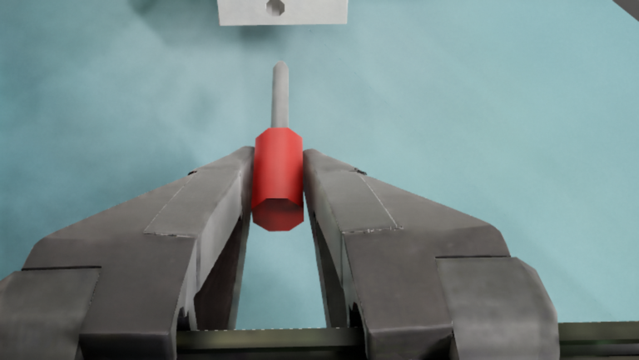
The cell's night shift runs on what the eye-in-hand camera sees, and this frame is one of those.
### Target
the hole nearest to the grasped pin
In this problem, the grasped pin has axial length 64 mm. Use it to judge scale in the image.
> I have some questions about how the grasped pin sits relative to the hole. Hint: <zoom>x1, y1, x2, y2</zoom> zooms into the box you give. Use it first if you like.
<zoom>180, 0, 340, 160</zoom>
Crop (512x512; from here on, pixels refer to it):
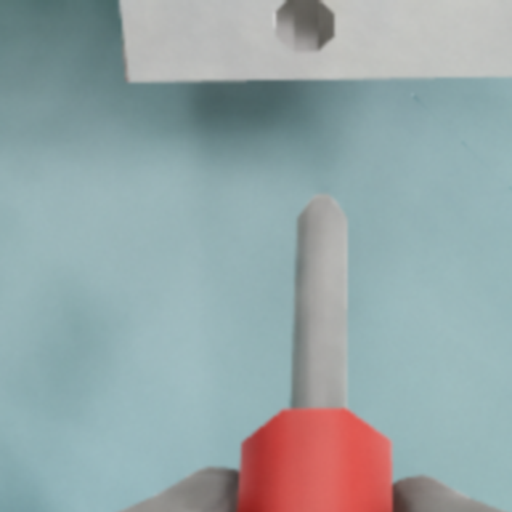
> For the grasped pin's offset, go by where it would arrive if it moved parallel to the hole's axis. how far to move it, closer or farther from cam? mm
closer, 8 mm
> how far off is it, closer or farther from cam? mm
farther, 8 mm
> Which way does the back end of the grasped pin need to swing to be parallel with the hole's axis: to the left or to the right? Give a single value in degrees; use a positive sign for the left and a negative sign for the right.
-1
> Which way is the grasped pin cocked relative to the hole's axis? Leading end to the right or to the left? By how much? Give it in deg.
right, 1°
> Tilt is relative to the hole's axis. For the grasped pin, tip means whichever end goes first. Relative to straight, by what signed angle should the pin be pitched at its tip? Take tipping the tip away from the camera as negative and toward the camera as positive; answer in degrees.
-3°
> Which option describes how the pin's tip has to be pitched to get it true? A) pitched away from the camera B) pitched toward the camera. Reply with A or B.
A
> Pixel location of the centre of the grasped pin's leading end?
(322, 203)
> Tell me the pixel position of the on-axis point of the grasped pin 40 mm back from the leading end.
(317, 477)
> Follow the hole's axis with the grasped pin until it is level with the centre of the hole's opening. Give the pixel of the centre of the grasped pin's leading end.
(322, 91)
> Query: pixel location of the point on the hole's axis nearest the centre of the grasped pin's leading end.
(302, 134)
